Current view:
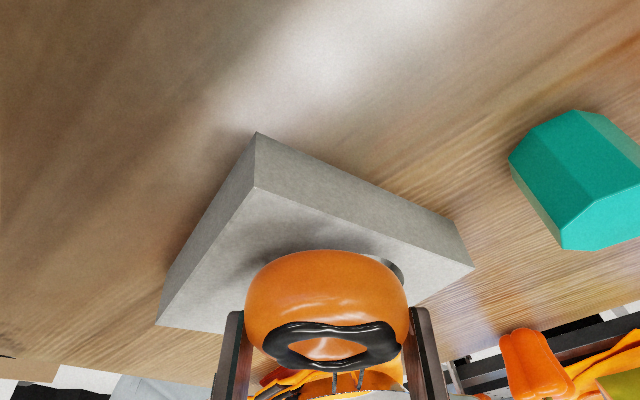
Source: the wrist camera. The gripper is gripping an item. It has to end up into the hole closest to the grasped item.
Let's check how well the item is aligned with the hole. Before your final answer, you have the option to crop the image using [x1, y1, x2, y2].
[100, 40, 460, 400]
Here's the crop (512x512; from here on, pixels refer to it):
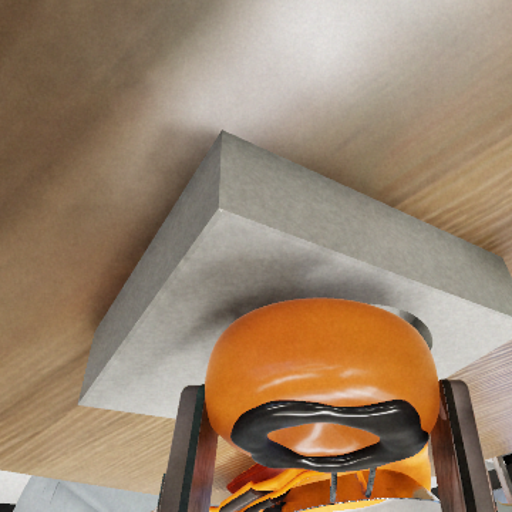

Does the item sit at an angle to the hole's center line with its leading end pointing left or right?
right

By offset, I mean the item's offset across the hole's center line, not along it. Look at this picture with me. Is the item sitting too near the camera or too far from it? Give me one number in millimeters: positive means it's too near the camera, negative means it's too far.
+24.8 mm

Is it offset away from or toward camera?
Toward
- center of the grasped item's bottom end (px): (321, 347)
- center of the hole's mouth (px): (340, 356)
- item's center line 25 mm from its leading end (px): (323, 440)
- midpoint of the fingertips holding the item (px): (322, 385)
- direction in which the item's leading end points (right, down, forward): [-0.01, -0.75, 0.66]
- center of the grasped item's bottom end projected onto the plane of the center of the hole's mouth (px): (318, 318)
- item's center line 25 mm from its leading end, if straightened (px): (333, 439)
